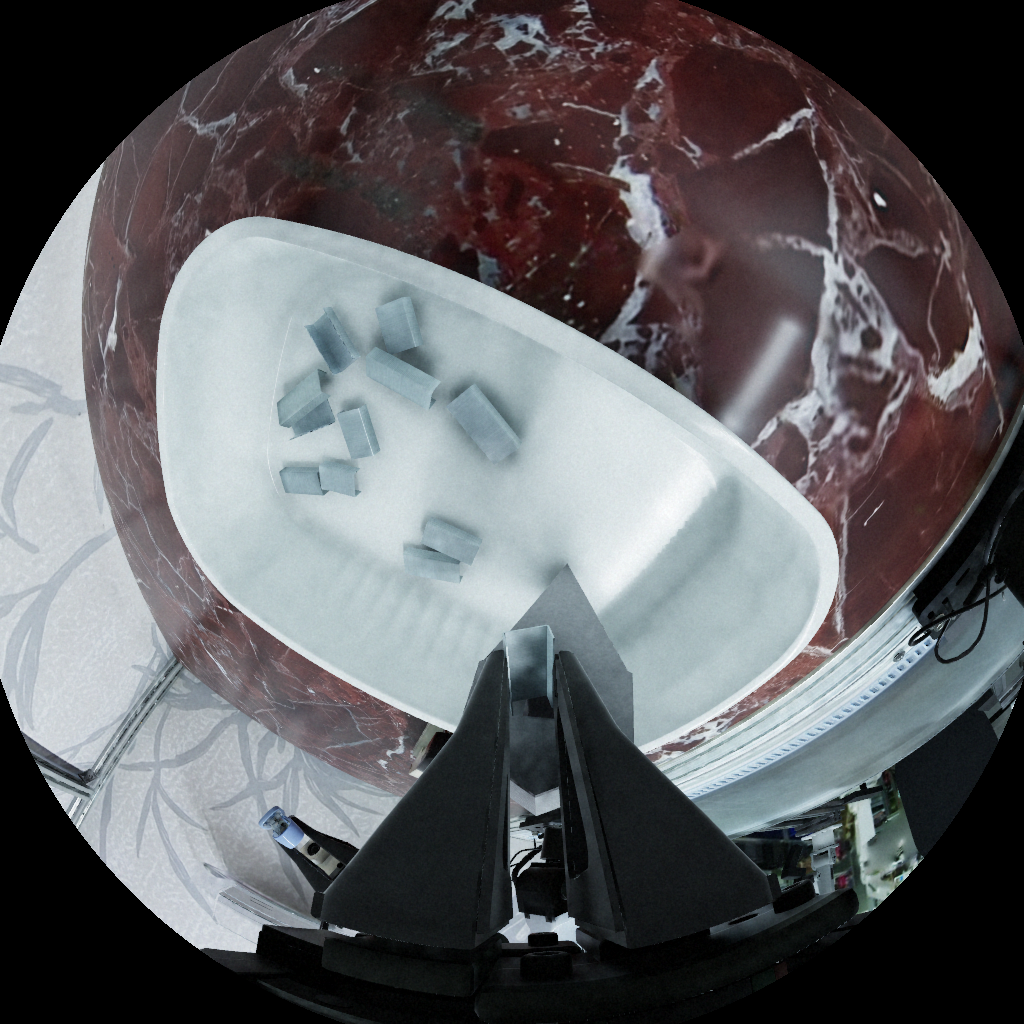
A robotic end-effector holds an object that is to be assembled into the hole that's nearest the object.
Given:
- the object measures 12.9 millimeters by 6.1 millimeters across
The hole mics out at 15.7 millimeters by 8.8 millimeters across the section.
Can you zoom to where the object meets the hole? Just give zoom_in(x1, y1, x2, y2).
zoom_in(450, 610, 630, 790)
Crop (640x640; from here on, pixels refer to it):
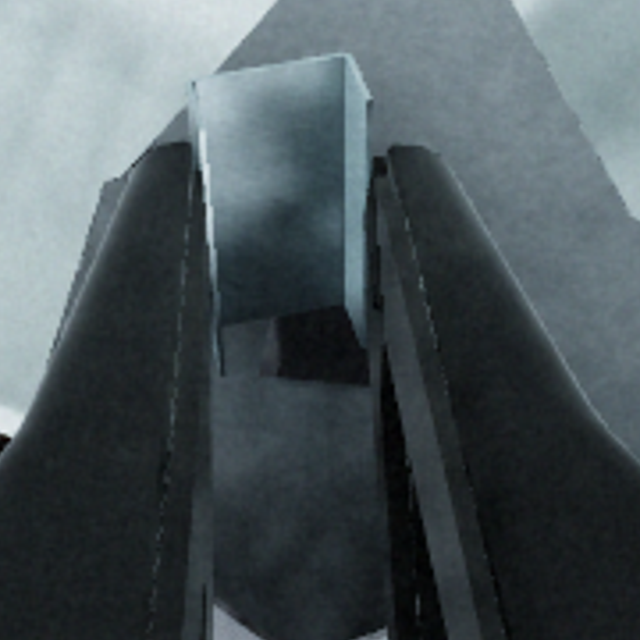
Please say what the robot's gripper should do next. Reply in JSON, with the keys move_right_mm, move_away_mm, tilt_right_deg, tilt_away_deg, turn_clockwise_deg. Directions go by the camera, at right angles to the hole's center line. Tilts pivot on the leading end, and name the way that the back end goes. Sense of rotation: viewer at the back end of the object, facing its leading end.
{"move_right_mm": 6.0, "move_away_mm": 0.4, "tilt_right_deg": 0, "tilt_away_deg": -10, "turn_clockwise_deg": 22}
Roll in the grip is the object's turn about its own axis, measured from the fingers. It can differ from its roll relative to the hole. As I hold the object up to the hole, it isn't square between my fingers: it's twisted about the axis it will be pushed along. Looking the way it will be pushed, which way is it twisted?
Counterclockwise
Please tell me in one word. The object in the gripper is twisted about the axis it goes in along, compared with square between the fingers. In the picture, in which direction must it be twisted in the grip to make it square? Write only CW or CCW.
CW
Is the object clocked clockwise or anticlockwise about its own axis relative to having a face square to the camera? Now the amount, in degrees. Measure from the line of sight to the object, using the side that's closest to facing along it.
Anticlockwise, 12°
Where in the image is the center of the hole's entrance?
(354, 343)
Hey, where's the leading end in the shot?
(286, 337)
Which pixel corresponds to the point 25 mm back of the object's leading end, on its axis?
(278, 133)
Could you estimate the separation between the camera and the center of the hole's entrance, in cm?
12.3 cm
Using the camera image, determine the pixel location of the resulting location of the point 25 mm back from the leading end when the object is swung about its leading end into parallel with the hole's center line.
(276, 173)
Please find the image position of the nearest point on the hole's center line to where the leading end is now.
(354, 331)
